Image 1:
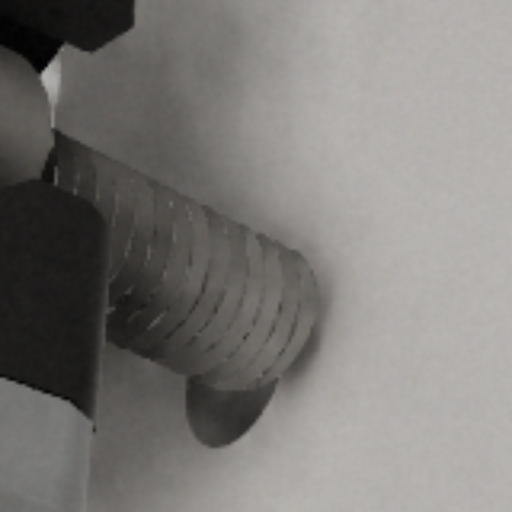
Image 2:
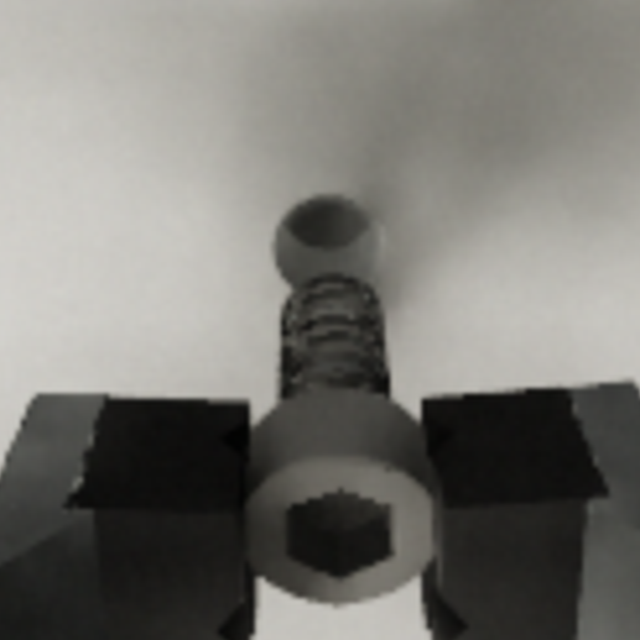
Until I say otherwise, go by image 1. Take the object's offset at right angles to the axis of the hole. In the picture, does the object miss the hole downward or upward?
It misses upward in the picture.
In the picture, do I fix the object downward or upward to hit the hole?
Fix it downward in the picture.
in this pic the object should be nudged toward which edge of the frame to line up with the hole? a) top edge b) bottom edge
b
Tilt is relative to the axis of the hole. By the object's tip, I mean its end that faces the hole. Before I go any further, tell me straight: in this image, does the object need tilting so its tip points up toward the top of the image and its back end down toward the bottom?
Yes
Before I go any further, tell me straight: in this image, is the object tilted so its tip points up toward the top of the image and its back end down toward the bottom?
No
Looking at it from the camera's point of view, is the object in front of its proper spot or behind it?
front
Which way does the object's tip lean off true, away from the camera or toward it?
Away
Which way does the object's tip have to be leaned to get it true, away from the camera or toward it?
Toward
